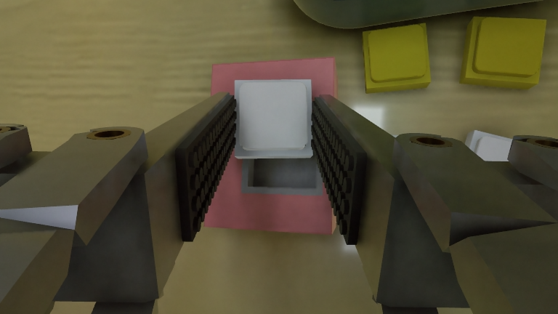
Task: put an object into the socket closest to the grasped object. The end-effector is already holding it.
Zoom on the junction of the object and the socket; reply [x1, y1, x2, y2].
[200, 40, 390, 230]
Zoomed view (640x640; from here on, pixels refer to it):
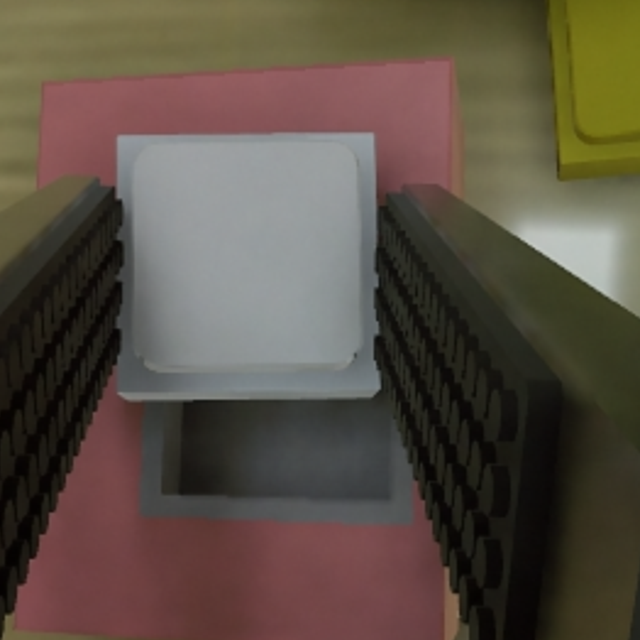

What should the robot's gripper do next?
Swing the object's back end 13° to the left, pivoting on its leading end. Turn it 3° clockwise, as seen from its back end. Shift the object 0.6 mm to the right and 11.7 mm toward the bottom of the picture. Then push it straight in.
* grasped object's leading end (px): (248, 277)
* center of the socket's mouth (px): (276, 380)
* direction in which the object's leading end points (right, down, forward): [-0.01, 0.10, 0.99]

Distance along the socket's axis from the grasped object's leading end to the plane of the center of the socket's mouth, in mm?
Unclear from nearly end-on: probably 8 to 24 mm. A look from the side would help.
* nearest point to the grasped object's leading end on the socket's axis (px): (252, 368)
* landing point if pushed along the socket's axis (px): (271, 297)
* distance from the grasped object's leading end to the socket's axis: 11.7 mm
